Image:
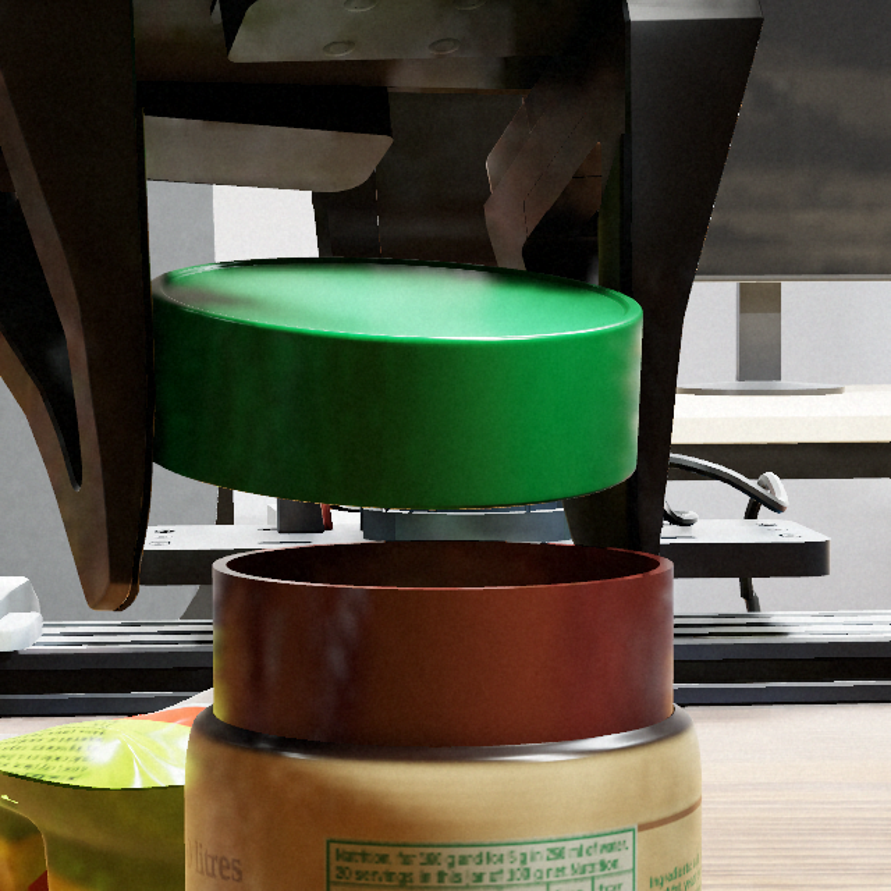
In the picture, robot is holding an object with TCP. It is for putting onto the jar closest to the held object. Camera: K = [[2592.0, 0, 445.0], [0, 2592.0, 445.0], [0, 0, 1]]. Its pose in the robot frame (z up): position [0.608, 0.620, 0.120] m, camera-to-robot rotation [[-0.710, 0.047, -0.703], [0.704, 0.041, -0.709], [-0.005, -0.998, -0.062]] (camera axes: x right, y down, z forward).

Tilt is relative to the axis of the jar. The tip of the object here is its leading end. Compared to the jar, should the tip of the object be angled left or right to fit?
Right.
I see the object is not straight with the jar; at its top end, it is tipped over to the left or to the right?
It is tipped to the right.
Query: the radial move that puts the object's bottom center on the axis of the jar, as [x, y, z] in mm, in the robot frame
[3.0, 13.5, 0.0]
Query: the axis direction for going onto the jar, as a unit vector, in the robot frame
[0.00, 0.00, -1.00]
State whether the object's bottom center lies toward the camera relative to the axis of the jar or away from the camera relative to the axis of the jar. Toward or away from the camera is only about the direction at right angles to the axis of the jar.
away
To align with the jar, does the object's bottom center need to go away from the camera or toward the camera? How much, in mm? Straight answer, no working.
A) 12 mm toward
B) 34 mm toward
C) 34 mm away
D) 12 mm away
A
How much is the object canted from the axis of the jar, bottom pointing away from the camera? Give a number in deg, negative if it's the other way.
+9
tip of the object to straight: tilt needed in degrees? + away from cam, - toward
-9°
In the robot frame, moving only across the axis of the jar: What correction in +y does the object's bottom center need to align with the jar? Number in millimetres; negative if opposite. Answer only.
+13
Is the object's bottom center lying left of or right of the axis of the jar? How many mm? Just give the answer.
7 mm left
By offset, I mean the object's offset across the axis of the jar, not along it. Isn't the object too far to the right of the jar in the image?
No
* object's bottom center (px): [387, 450]
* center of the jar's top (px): [443, 561]
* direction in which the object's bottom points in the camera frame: [-0.05, 0.98, 0.21]
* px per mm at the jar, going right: 7.8
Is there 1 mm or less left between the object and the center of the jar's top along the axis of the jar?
no
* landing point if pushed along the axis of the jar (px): [388, 552]
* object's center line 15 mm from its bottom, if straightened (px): [387, 336]
